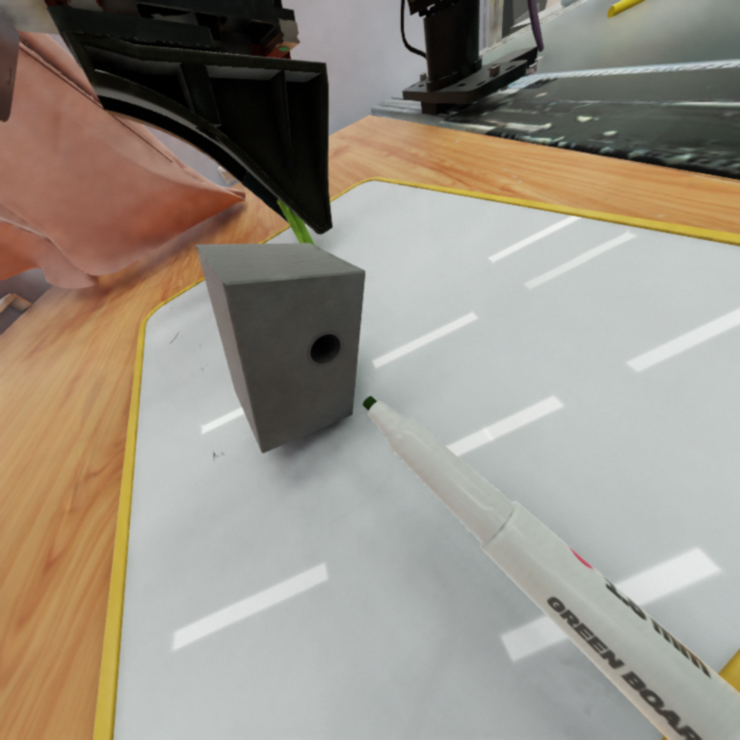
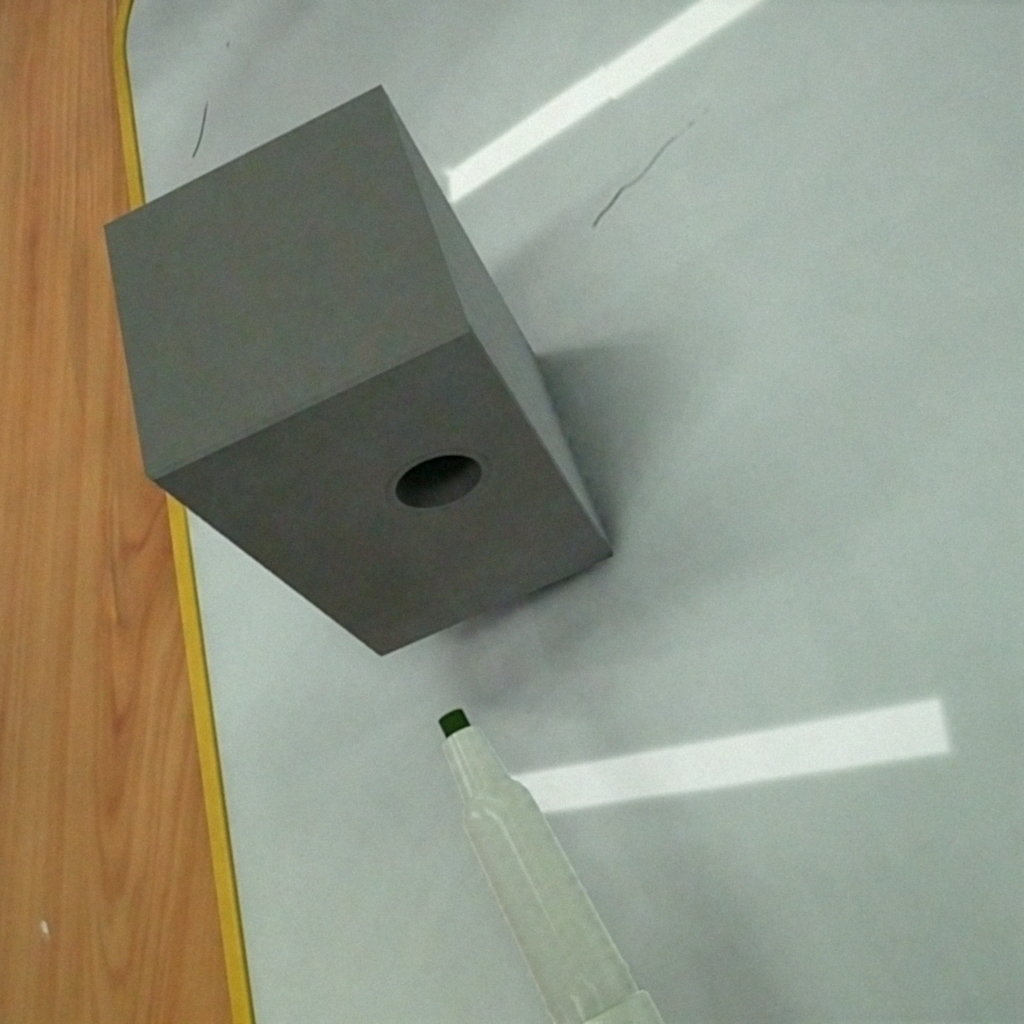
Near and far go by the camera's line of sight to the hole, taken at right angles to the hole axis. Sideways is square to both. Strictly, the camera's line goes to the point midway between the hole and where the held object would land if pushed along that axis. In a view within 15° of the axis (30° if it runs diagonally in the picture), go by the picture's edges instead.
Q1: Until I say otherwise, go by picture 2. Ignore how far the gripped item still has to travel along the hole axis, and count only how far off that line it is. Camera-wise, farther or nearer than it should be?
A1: Nearer
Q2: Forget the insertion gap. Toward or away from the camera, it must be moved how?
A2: Away from the camera
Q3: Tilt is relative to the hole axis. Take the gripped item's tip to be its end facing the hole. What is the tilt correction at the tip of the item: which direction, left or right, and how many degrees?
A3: Right, 10°
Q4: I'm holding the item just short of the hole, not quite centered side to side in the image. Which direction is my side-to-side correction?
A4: Rightward.
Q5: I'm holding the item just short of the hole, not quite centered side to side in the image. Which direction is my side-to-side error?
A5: Leftward.
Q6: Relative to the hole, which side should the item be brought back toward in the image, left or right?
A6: Right
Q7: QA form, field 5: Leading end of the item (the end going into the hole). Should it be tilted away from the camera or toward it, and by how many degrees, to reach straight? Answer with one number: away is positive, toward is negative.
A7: 5°
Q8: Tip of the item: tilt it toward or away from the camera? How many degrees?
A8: Away, 5°
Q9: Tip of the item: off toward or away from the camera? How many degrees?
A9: Toward, 5°
